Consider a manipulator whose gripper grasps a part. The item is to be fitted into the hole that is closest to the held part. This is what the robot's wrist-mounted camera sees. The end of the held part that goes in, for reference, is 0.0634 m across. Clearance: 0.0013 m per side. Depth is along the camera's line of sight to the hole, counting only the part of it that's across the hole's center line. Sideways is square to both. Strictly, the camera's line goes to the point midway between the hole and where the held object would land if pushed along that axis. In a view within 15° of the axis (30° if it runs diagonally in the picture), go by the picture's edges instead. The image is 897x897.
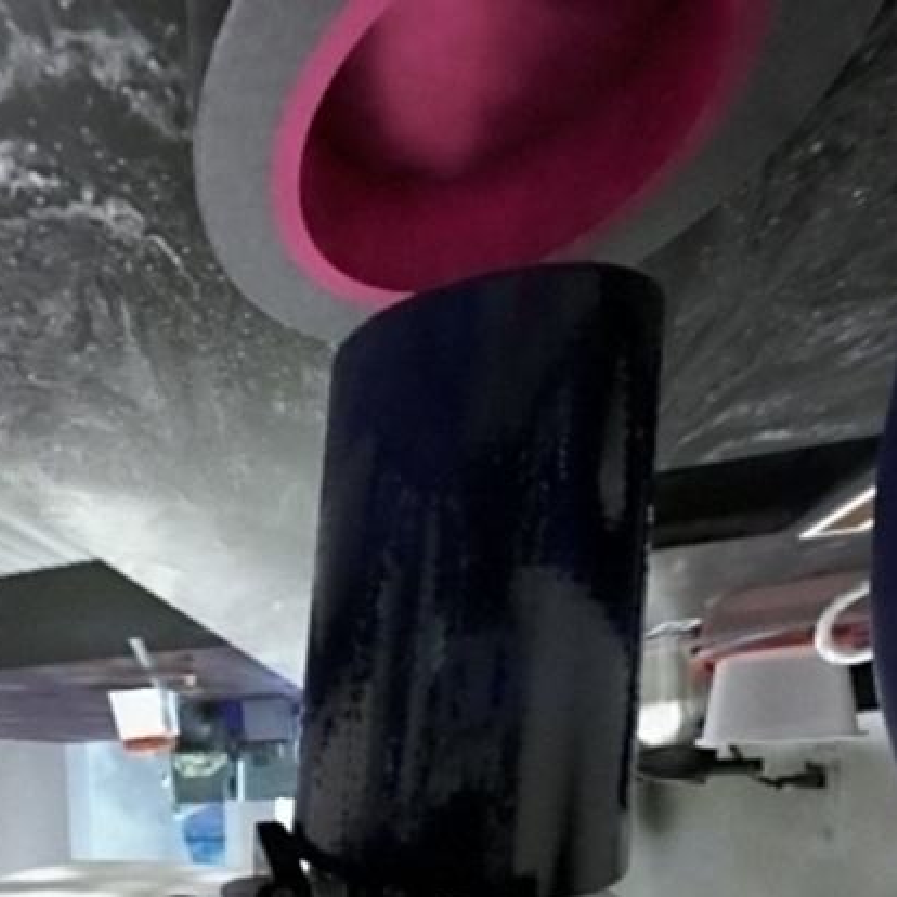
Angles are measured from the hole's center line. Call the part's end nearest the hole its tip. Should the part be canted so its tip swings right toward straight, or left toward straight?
Left
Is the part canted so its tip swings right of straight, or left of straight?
Right
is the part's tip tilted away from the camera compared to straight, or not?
no
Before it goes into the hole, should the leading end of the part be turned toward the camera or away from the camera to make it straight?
away
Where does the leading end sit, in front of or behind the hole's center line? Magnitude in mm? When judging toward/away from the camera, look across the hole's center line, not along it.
17 mm behind
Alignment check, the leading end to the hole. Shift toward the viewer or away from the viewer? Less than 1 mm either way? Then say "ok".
Toward
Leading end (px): [485, 337]
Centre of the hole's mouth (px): [489, 151]
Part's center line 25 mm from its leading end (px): [474, 476]
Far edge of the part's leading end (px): [488, 383]
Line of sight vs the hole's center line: 51.3°
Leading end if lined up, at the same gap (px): [490, 278]
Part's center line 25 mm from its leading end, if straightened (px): [485, 466]
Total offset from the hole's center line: 17 mm
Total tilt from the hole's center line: 12.6°
